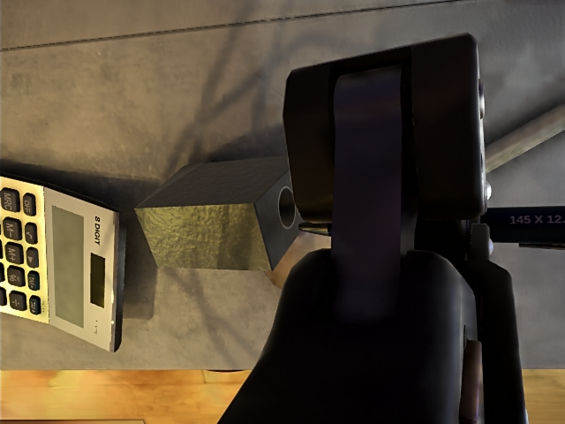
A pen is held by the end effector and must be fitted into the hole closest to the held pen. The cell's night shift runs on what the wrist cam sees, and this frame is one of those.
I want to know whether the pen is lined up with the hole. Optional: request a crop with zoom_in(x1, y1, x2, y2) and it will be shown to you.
zoom_in(220, 160, 370, 310)
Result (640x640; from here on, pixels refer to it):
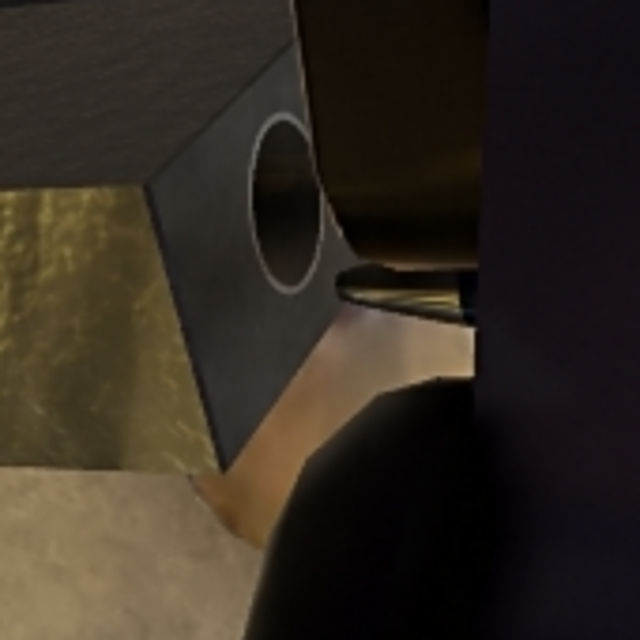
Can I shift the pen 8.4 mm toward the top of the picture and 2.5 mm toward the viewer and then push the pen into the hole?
Yes. It's already straight, so go ahead.
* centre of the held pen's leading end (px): (341, 285)
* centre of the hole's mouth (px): (287, 203)
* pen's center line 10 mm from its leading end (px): (434, 284)
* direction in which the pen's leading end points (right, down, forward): [-0.89, 0.03, 0.45]
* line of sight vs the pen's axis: 65.3 deg
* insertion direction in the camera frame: [-0.90, 0.03, 0.44]
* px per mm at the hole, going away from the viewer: 4.3
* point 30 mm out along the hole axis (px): (581, 192)
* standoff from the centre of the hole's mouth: 4.5 mm
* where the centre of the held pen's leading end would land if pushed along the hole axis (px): (300, 286)
